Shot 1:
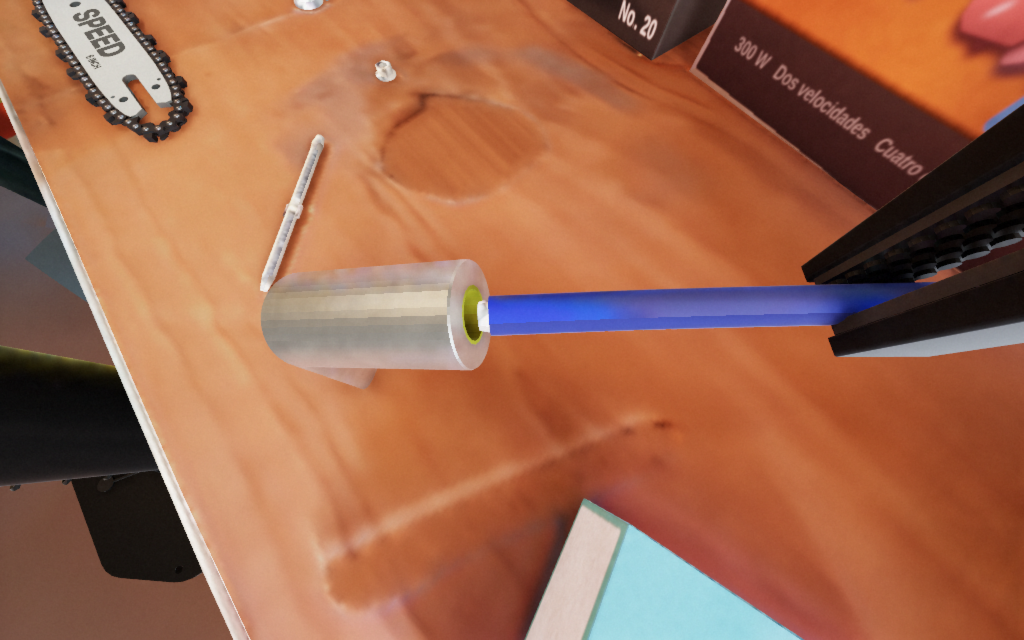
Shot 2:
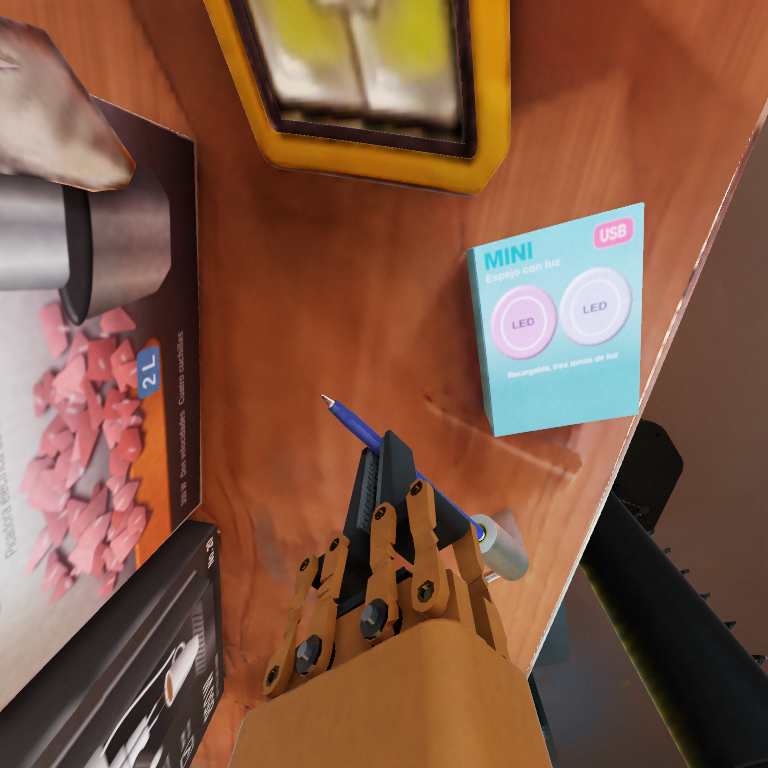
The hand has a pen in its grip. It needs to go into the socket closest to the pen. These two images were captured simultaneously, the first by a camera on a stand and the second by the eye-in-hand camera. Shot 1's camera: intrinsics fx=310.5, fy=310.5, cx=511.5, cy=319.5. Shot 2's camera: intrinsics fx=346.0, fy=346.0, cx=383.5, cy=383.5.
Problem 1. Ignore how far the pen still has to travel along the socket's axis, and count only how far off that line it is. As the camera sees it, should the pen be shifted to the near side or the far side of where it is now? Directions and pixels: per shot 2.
the far side
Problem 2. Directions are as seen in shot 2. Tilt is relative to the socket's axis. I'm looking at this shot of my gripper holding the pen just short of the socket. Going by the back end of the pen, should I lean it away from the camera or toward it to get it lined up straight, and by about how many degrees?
Toward the camera, 14°
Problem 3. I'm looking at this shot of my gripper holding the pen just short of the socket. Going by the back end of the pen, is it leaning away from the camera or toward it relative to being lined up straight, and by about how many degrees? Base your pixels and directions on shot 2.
Away from the camera, 14°
